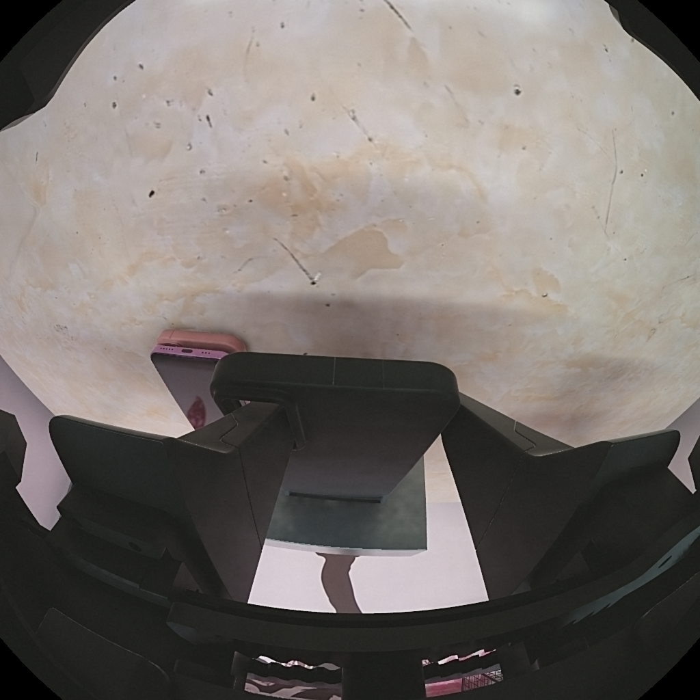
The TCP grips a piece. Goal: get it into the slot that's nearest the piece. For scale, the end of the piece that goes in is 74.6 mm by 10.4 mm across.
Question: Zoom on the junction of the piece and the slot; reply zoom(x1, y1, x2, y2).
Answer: zoom(100, 250, 450, 600)
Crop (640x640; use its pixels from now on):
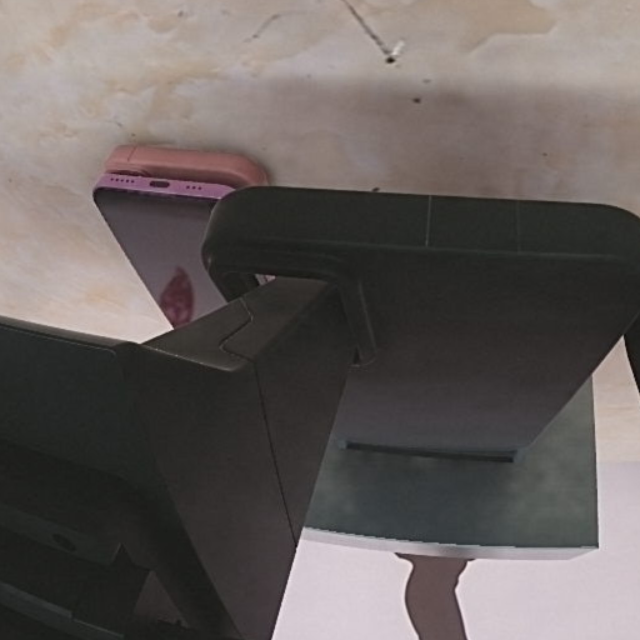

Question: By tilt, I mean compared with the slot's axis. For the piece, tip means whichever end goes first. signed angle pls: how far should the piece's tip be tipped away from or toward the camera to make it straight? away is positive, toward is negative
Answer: -5.4°

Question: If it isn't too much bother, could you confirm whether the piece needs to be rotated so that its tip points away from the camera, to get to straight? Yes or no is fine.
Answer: No

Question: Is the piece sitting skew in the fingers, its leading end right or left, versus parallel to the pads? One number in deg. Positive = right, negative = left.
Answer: -0.2

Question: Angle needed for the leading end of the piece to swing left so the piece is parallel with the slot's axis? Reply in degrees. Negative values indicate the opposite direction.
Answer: 0.6

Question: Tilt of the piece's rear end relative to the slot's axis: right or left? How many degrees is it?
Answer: Left, 0.6°

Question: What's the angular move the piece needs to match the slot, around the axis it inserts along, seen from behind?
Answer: 1.8 degrees clockwise
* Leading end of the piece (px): (429, 435)
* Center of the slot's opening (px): (429, 443)
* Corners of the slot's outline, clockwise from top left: (336, 418), (526, 434), (525, 463), (332, 446)
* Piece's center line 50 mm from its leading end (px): (429, 403)
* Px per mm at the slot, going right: 2.5
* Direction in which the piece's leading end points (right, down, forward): [-0.04, 0.60, 0.80]
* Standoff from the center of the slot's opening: 0.0117 m
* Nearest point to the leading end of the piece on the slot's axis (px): (430, 434)
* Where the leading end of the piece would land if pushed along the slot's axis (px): (429, 444)
